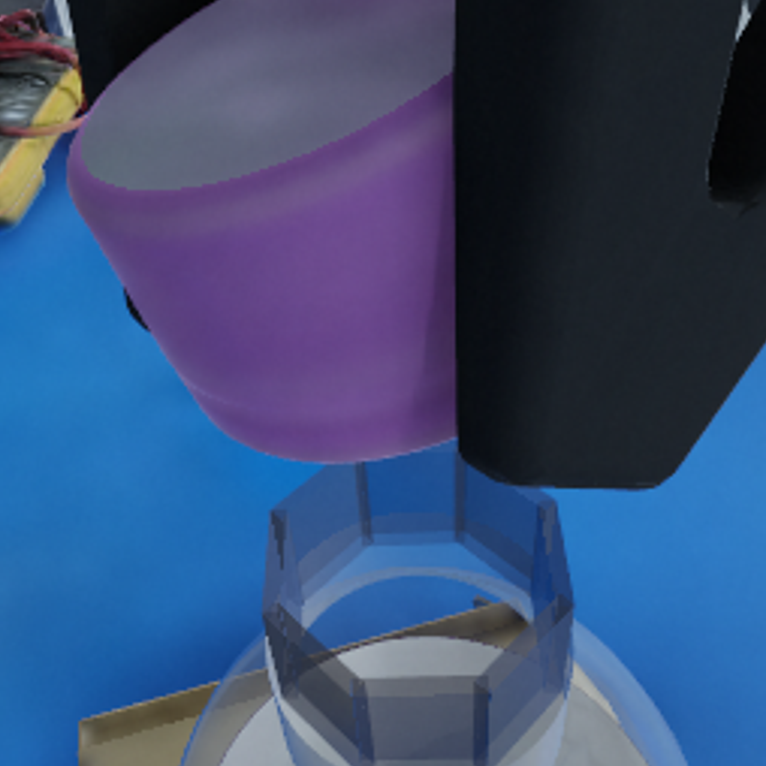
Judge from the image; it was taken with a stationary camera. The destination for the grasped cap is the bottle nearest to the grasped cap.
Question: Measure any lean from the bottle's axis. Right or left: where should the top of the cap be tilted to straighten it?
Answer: right

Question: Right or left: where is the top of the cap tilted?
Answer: left

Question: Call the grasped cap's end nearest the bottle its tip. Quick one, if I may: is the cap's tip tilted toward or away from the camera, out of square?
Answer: Toward

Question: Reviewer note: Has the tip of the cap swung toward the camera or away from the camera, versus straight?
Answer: The tip has swung 3° toward the camera.

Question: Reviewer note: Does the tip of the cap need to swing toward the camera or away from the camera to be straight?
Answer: The tip needs to swing 3° away from the camera.

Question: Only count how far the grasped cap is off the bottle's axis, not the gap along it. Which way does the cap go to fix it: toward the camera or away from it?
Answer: Toward the camera, 3.3 mm.
